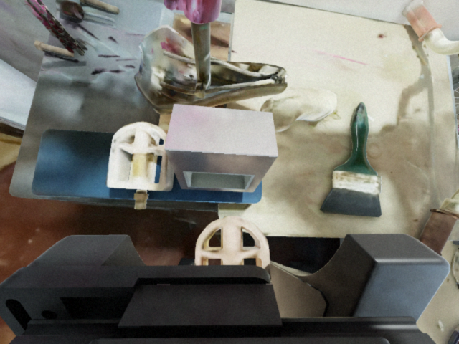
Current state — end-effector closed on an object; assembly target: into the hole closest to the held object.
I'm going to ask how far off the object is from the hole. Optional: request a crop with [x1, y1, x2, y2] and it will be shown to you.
[170, 130, 320, 280]
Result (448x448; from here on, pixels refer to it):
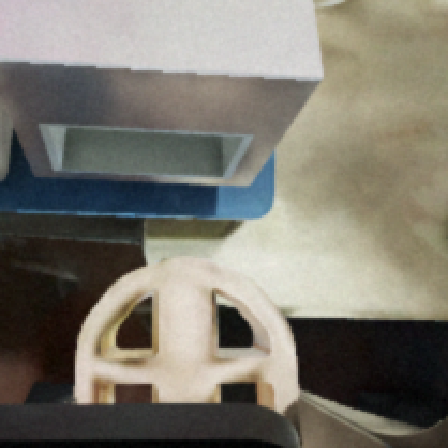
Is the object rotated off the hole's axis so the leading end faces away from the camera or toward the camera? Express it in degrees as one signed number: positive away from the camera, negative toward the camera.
-7
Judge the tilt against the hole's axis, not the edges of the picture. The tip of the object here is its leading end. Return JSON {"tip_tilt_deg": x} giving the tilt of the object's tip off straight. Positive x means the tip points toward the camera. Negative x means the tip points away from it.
{"tip_tilt_deg": 7}
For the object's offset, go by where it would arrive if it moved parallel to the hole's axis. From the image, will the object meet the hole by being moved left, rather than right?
Yes
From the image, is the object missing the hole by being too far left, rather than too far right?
No
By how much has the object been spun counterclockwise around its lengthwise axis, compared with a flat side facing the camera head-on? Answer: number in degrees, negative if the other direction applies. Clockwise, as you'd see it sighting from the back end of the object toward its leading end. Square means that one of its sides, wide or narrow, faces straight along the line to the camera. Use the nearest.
-1
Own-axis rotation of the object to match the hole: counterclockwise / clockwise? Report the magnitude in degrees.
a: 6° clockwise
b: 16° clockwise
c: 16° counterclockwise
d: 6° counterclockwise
a
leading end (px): x=184, y=261
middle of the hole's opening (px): x=145, y=154
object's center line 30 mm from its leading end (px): x=185, y=366
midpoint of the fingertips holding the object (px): x=182, y=401
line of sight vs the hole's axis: 67°
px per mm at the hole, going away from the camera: 1.1
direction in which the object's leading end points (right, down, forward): [-0.01, -0.94, 0.34]
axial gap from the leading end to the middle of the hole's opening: 36.4 mm
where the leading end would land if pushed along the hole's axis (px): x=184, y=155
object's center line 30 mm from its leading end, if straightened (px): x=183, y=367
